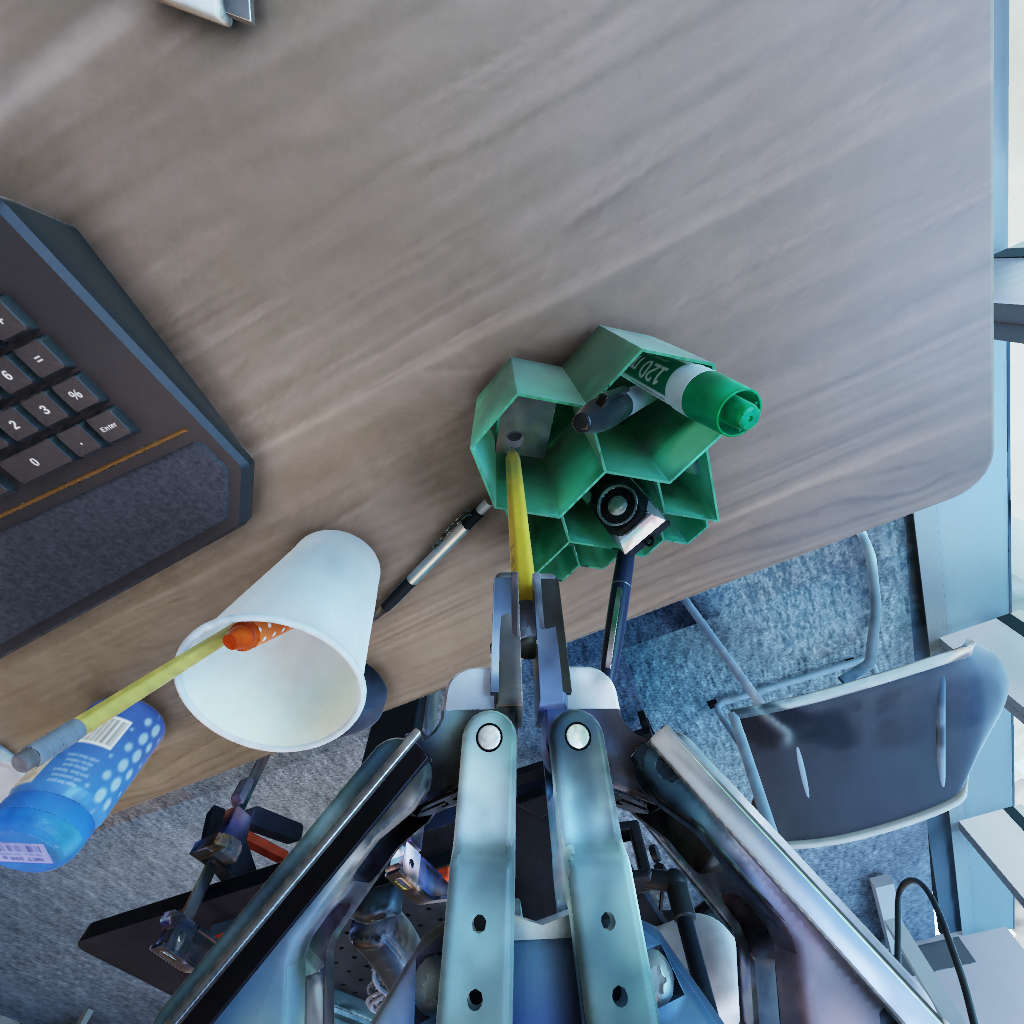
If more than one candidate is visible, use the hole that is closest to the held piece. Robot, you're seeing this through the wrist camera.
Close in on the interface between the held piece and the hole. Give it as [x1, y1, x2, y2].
[450, 400, 550, 500]
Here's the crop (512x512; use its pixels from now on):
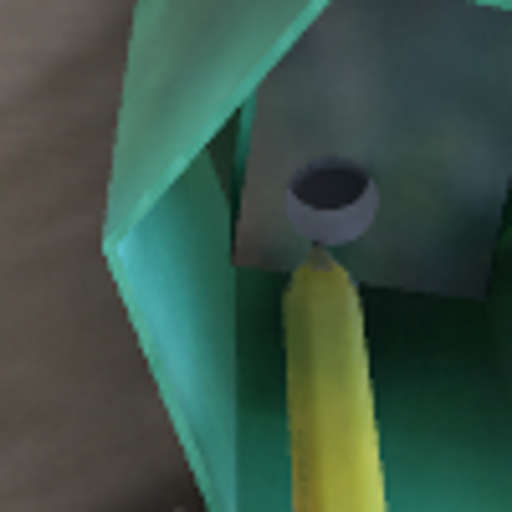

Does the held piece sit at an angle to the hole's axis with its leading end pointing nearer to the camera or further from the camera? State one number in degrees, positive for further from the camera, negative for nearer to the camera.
-0.9

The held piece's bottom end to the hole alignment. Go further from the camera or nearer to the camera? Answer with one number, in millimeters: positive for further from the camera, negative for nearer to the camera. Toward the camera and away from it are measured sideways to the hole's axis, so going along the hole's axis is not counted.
-3.6

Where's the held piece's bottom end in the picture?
(316, 242)

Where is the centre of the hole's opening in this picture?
(331, 201)

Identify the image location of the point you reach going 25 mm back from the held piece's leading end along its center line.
(324, 332)

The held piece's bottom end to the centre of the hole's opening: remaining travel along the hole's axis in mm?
2.1 mm

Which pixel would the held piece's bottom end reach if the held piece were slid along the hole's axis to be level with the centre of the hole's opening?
(316, 235)

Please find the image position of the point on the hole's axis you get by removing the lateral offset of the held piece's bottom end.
(332, 207)
